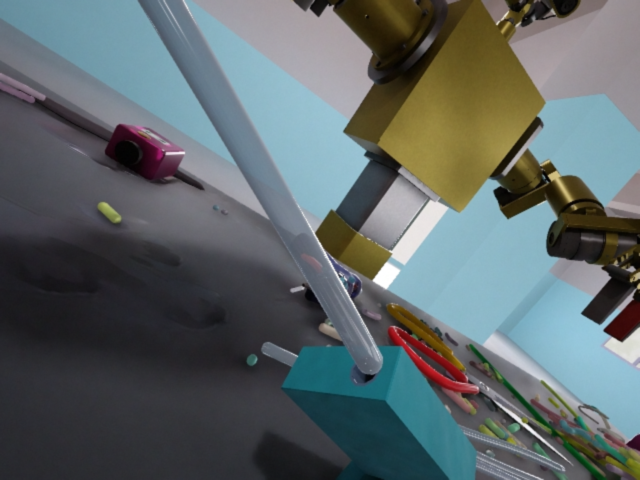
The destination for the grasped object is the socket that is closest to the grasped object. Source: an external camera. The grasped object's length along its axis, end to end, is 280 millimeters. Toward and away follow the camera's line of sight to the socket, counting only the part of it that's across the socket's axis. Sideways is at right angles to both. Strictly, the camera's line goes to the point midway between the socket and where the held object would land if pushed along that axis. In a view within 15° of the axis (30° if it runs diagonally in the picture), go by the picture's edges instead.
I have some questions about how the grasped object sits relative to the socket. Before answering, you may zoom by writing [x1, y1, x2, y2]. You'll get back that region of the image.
[300, 260, 440, 400]
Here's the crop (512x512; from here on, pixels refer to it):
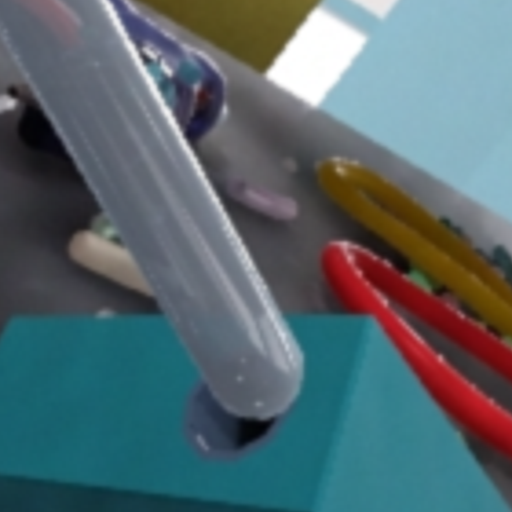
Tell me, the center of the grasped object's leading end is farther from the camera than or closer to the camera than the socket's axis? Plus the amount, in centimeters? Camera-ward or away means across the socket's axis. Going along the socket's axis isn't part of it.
0.27 cm closer
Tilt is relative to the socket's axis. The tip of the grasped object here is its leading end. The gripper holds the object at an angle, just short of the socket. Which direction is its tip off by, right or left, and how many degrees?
Left, 7 degrees
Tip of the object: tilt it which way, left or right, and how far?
7° to the right
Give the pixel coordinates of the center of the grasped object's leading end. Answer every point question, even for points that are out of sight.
[271, 398]
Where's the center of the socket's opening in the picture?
[238, 400]
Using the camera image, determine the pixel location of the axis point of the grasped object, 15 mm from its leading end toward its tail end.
[180, 240]
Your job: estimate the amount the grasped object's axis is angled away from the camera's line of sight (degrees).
47
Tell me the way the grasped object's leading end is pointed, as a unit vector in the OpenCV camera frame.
[0.46, 0.83, 0.31]
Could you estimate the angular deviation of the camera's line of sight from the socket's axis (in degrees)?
47
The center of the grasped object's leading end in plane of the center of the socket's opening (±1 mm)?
Yes
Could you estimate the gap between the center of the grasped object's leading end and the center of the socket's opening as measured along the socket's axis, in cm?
0.07
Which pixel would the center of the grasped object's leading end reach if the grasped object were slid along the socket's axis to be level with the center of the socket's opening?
[276, 403]
